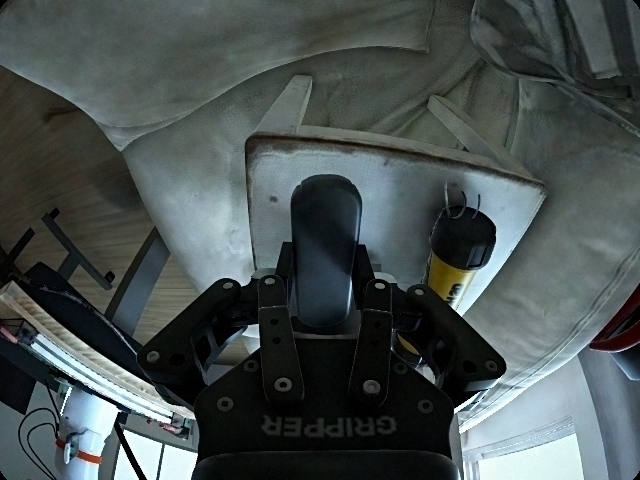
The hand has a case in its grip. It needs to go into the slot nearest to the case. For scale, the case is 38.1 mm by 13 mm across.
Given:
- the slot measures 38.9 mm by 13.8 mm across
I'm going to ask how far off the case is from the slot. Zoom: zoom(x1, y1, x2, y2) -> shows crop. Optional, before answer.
zoom(180, 150, 430, 400)
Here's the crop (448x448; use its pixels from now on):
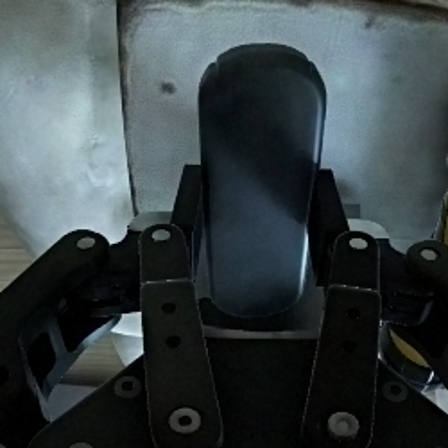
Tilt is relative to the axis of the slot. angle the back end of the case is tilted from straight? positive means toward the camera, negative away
-7°
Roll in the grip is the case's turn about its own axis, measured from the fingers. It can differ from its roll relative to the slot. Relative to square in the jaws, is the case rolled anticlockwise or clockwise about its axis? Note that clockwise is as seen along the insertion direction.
Anticlockwise
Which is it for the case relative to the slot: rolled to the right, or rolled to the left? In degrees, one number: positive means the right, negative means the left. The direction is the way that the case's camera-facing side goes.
14
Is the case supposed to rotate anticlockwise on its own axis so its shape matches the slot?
No
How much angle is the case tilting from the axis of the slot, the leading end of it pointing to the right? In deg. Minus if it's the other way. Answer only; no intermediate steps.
-7
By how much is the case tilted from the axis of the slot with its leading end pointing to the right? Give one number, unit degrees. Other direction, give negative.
-7
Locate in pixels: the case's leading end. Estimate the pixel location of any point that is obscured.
(255, 308)
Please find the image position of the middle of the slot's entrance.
(237, 314)
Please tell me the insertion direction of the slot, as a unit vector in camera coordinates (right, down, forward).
[0.08, 0.74, 0.67]
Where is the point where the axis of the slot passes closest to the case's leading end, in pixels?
(236, 309)
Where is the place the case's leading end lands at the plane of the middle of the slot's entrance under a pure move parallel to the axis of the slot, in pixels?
(256, 313)
